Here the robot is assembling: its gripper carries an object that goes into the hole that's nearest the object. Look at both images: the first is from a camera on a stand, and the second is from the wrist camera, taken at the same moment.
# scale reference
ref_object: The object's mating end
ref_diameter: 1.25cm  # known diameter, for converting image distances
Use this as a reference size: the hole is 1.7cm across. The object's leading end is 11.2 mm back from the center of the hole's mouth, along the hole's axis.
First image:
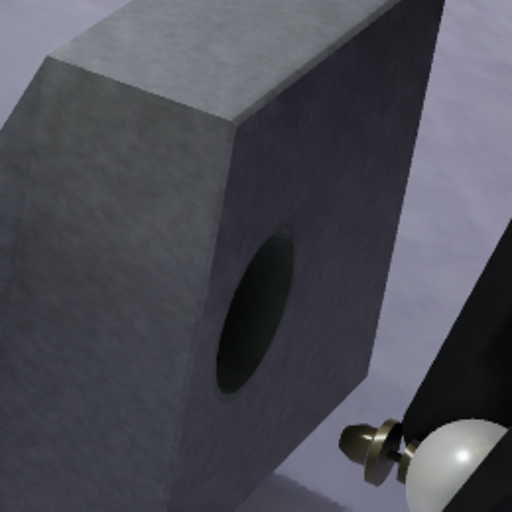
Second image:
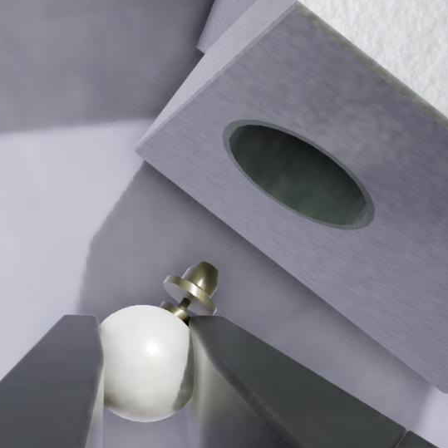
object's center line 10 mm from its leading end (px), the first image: [435, 472]
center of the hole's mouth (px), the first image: [255, 312]
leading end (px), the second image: [211, 266]
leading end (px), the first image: [341, 436]
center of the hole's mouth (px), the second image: [295, 176]
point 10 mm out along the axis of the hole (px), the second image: [247, 246]

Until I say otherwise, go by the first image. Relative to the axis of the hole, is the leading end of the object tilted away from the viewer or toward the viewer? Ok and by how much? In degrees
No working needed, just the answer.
away, 1°
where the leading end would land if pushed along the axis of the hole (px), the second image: [261, 193]
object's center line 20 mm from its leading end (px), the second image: [112, 406]

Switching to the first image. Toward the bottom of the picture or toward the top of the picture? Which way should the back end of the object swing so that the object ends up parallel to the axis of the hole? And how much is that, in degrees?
0°

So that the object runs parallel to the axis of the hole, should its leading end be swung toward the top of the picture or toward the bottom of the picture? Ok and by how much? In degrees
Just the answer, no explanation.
0°
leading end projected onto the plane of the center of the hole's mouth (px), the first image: [240, 396]

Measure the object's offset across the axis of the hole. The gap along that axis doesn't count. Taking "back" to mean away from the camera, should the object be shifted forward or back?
forward

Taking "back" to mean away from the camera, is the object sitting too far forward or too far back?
too far back
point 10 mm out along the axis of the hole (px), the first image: [348, 347]

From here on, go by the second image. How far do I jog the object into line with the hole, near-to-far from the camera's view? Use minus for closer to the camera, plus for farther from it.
-9 mm

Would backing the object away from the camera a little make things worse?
Yes
